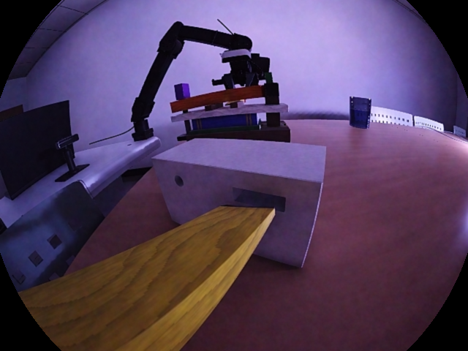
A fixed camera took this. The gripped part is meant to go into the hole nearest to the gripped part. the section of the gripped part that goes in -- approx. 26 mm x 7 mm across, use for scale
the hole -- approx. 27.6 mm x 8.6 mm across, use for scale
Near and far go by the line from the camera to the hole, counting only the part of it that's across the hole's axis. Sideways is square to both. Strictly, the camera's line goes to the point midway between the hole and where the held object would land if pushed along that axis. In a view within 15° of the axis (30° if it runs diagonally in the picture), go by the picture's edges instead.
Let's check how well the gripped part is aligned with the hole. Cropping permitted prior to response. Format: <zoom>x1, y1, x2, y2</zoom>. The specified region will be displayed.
<zoom>120, 161, 310, 351</zoom>
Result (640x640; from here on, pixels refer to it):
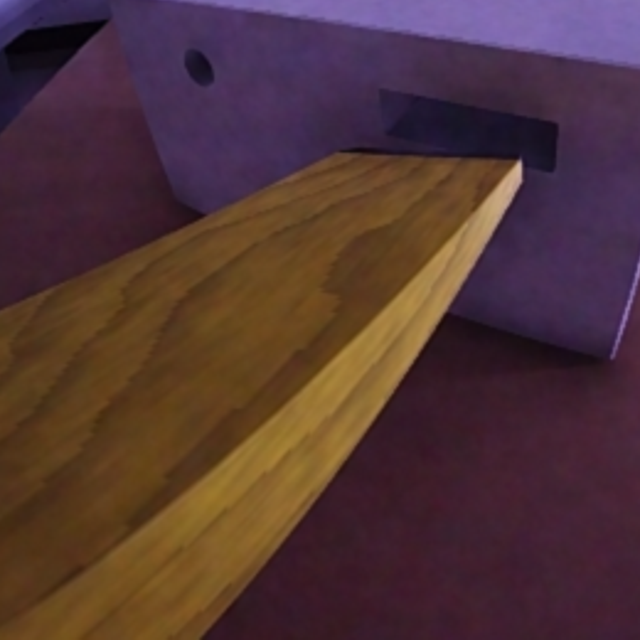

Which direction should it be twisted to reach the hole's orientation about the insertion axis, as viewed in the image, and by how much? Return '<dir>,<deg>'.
clockwise,10

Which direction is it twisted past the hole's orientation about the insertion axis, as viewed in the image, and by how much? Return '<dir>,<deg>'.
counterclockwise,10

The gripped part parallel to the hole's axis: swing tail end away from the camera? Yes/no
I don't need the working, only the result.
Yes

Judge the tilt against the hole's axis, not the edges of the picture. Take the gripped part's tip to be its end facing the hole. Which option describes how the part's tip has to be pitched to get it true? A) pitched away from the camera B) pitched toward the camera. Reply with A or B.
B

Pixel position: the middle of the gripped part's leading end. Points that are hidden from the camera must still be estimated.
[437, 154]

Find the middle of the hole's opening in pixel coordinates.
[463, 129]

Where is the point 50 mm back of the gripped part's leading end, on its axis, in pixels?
[156, 386]

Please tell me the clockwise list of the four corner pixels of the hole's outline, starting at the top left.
[378, 87], [558, 123], [554, 173], [384, 134]

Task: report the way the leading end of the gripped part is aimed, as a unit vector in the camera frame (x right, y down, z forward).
[0.46, -0.18, 0.87]

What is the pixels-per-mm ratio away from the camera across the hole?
5.2

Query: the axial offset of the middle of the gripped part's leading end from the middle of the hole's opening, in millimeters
6.9 mm

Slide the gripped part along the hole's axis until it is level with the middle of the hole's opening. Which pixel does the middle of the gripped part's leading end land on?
[457, 127]

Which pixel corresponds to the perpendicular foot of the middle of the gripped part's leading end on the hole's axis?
[443, 157]
